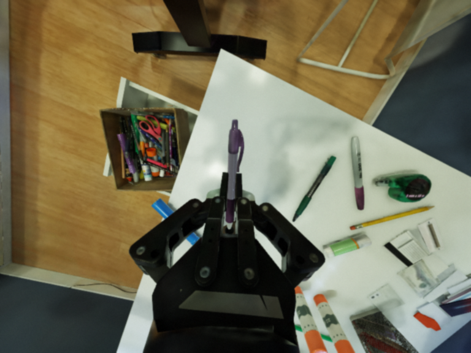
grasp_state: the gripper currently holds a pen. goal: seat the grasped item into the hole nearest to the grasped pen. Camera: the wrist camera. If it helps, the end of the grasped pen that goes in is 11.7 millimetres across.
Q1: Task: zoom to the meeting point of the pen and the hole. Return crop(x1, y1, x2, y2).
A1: crop(170, 190, 270, 290)
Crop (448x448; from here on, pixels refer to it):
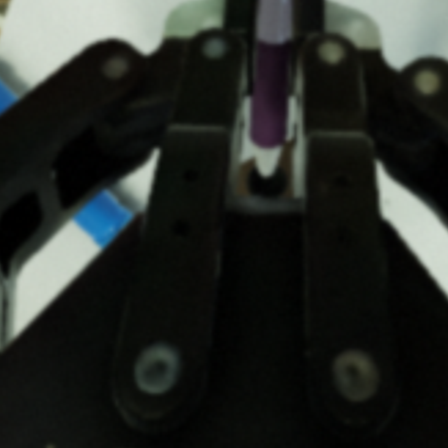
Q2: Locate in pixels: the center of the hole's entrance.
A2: (267, 181)
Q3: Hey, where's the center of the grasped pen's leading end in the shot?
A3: (266, 171)
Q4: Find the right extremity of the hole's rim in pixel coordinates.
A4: (286, 182)
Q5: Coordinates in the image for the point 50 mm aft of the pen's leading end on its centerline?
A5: (273, 41)
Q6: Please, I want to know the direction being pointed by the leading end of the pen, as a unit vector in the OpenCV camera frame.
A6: [-0.06, 0.87, 0.49]
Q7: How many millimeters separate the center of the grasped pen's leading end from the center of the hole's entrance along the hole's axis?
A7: 15.1 mm
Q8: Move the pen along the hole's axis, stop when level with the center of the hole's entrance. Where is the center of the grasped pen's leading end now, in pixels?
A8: (265, 196)
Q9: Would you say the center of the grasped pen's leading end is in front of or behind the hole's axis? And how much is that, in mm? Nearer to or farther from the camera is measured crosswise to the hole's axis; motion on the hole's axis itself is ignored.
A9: In front, 5.2 mm
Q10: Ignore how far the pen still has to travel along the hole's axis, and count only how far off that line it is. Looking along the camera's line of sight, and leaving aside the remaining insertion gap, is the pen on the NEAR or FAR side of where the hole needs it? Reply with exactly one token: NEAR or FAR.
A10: NEAR
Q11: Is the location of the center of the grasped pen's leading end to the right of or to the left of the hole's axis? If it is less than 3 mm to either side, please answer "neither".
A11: neither
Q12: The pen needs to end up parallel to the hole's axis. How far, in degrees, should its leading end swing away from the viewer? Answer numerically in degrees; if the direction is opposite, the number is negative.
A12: 12
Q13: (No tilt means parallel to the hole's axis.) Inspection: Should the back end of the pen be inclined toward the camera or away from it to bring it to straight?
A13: The back end should be inclined 12° toward the camera.
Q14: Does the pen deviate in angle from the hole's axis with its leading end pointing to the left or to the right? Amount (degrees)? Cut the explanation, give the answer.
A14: 0°
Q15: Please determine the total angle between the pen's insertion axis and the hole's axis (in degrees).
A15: 12°
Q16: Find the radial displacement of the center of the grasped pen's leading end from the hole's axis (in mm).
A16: 5.2 mm
